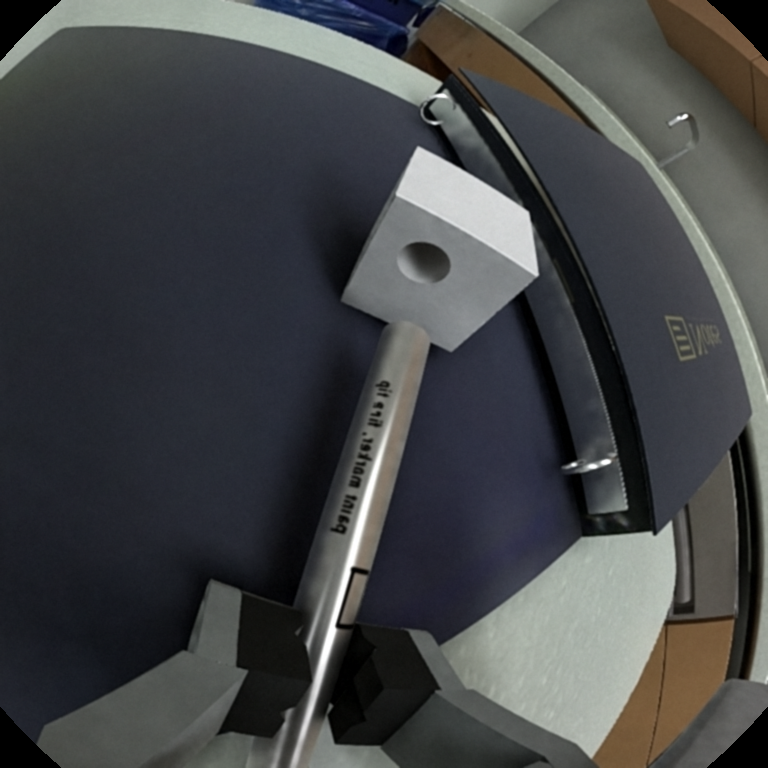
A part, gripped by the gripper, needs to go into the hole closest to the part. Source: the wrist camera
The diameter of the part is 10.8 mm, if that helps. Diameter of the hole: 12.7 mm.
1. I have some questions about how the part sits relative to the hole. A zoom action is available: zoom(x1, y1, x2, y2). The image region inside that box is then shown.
zoom(260, 230, 550, 520)
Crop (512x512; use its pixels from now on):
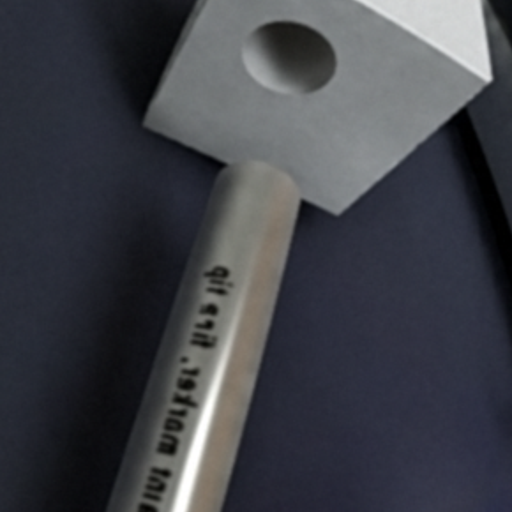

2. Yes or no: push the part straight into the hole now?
No. Swing the part's rear end 2° to the right, pivoting on its leading end. Shift the part 7.5 mm nearer to the camera. Then slide it straight in.
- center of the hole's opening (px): (289, 59)
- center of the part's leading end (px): (259, 184)
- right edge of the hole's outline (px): (335, 71)
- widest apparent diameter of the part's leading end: 86 px
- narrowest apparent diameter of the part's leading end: 52 px
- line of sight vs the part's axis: 52°
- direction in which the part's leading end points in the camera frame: [0.26, -0.84, 0.48]
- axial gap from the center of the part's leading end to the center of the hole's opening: 16.2 mm
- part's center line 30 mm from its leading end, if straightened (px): (204, 411)
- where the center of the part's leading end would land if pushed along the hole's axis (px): (280, 98)
